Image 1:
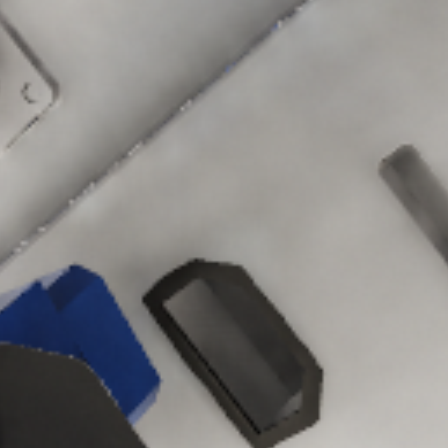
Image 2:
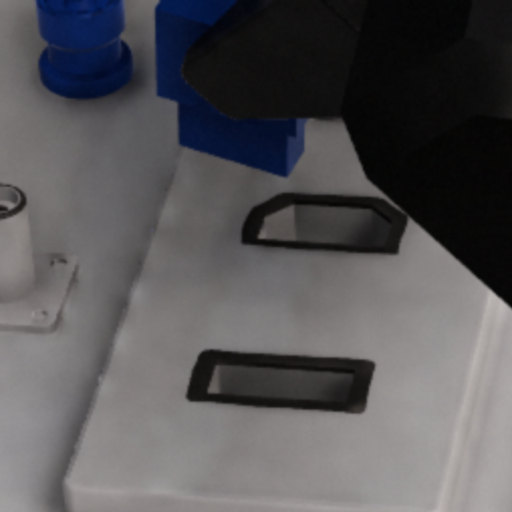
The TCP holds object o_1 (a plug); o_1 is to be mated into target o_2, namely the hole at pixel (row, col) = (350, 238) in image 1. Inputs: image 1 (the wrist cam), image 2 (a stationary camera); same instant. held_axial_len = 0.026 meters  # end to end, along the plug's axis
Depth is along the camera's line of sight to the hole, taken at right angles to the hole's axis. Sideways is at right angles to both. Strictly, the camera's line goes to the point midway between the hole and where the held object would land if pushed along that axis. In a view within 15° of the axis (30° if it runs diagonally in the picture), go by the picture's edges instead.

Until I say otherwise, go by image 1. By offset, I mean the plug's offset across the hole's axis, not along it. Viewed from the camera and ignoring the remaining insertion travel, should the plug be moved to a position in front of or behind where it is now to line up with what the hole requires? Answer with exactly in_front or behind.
in_front

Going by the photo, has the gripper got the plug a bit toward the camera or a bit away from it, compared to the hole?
A bit away from the camera, 2 mm.

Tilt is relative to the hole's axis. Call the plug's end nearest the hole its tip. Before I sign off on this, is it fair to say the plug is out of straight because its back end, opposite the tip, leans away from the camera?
Yes

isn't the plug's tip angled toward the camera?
yes

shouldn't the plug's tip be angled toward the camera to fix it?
no

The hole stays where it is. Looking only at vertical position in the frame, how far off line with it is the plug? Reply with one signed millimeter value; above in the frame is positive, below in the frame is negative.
+10 mm

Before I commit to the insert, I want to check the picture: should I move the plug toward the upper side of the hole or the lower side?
Move it toward the lower side in the picture.

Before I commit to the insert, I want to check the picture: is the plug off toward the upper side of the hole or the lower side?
It's off toward the upper side in the picture.

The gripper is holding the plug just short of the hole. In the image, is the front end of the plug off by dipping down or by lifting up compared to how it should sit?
up

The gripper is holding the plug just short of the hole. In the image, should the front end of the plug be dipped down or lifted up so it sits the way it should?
down

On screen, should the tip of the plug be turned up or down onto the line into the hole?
down
